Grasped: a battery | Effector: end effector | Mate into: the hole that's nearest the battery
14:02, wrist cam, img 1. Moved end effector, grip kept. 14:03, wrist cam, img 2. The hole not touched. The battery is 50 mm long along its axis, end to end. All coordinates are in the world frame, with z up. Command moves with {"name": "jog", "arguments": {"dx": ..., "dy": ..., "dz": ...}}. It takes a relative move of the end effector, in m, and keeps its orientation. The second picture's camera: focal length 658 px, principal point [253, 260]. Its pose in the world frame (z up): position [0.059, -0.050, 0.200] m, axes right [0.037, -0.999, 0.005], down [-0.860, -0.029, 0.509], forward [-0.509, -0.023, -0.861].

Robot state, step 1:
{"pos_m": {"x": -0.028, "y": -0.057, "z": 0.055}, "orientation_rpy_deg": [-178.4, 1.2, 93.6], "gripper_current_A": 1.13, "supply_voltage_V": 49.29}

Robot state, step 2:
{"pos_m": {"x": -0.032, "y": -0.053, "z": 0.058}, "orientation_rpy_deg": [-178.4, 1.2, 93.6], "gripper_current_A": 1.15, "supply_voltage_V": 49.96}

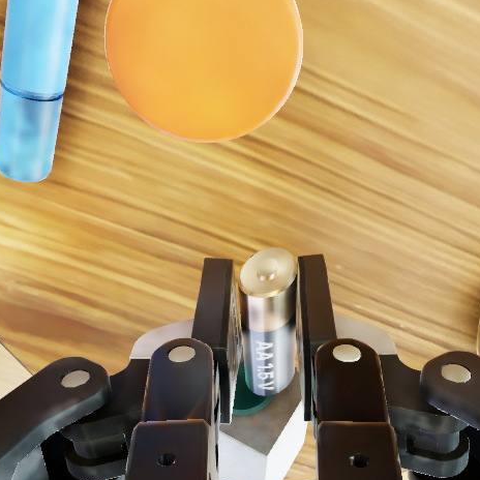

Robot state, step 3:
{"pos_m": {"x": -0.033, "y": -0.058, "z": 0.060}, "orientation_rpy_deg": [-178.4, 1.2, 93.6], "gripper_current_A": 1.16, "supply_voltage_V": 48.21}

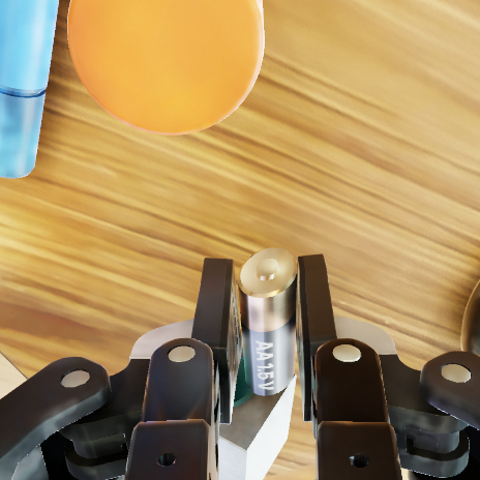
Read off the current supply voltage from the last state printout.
48.21 V

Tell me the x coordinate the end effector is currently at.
-0.033 m
